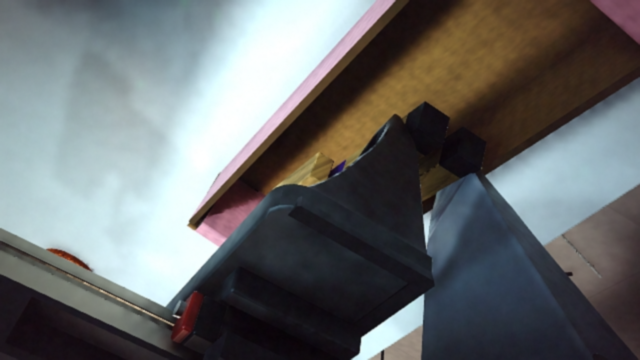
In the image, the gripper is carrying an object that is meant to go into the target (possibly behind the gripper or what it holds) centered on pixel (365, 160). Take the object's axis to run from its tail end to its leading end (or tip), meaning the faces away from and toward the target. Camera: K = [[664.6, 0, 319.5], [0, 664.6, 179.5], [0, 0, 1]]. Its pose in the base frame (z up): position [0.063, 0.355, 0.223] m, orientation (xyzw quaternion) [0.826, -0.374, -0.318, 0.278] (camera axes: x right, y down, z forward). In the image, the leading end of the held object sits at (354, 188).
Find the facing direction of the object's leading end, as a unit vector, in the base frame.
[0.11, 0.10, -0.99]
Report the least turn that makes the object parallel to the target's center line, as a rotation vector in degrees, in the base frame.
[-6, 7, 0]
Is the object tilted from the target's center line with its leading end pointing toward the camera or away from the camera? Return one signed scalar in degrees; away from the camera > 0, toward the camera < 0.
-8
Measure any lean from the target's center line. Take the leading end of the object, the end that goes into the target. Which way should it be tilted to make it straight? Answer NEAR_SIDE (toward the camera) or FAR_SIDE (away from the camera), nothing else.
FAR_SIDE
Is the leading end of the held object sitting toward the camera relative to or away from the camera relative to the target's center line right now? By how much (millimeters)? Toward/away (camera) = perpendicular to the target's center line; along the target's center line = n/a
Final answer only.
Away, 2 mm
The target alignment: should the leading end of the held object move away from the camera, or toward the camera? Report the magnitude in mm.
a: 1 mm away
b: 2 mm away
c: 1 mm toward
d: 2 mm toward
d
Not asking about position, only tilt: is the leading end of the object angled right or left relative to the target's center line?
Left
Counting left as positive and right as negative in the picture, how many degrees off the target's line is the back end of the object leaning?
-3°
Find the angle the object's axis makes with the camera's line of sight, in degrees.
58°
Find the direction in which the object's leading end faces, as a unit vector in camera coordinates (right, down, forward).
[0.29, -0.80, 0.53]
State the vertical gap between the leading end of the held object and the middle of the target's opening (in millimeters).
10 mm
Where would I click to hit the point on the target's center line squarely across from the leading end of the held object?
(356, 183)
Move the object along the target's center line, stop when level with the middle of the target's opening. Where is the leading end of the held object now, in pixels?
(363, 165)
